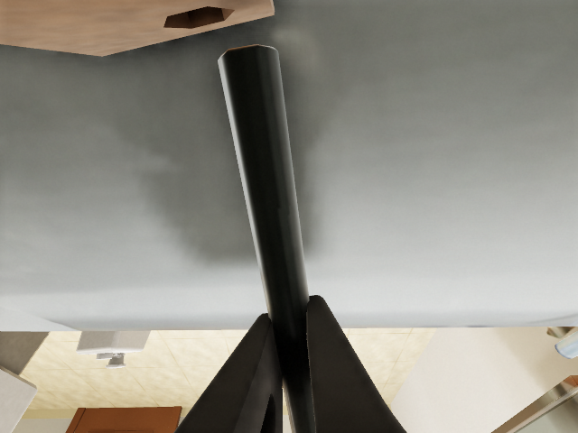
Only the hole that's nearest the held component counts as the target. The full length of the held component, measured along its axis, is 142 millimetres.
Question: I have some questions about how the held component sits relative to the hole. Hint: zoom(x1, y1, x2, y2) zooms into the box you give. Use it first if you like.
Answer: zoom(90, 0, 360, 270)
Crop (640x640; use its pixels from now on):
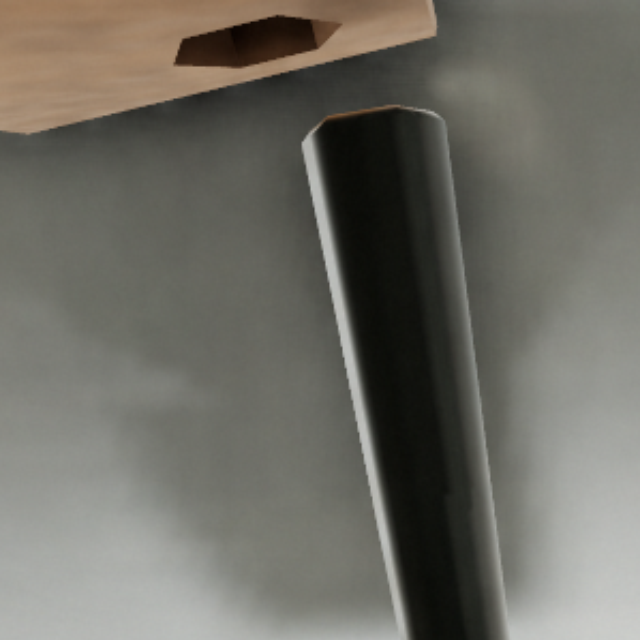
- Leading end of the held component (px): (370, 120)
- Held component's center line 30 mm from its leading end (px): (442, 558)
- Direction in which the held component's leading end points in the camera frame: [-0.13, -0.92, -0.37]
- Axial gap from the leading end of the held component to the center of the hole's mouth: 5.7 mm
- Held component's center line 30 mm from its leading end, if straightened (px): (465, 540)
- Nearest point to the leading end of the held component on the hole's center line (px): (285, 146)
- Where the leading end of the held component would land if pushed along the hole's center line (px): (345, 8)
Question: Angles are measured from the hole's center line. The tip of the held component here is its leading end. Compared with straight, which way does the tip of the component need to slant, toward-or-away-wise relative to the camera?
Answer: Toward the camera
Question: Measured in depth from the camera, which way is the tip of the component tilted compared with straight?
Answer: Away from the camera
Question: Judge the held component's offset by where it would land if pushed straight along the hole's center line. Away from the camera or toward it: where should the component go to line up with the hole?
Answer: Away from it
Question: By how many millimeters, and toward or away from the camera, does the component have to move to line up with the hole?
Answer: 4.2 mm away from the camera.
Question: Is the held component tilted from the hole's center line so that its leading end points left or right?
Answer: Right
